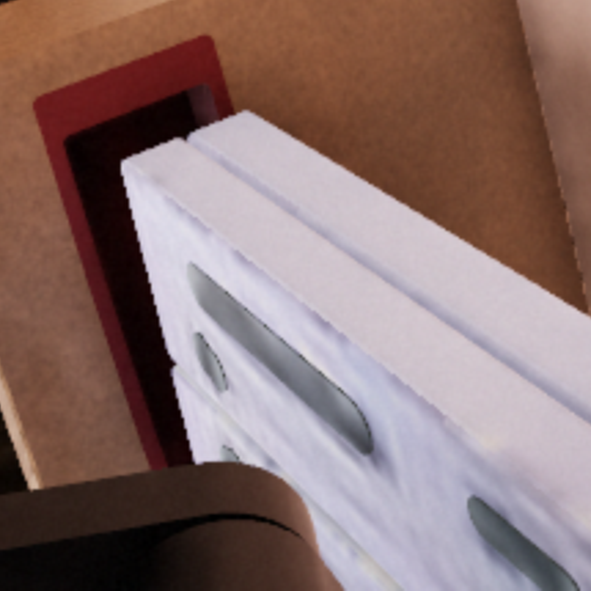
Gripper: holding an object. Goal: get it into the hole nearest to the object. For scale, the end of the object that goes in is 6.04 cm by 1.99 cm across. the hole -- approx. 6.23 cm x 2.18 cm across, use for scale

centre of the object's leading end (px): (227, 322)
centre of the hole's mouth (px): (196, 306)
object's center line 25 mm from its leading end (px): (312, 396)
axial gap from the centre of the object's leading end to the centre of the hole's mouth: 5 mm
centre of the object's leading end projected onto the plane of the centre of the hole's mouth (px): (216, 309)
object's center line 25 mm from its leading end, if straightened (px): (291, 392)
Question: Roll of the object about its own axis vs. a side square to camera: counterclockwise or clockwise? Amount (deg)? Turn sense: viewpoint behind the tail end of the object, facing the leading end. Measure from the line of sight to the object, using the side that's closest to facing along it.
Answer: 29.3 degrees clockwise
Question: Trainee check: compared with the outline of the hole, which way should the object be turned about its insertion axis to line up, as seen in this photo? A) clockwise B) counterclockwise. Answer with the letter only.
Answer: B
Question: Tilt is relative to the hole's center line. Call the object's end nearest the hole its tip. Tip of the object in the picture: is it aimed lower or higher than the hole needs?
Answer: higher
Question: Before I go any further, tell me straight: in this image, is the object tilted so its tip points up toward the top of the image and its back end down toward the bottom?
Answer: Yes
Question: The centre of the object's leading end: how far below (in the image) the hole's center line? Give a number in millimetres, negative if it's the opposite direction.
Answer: 1
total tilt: 7.2 degrees
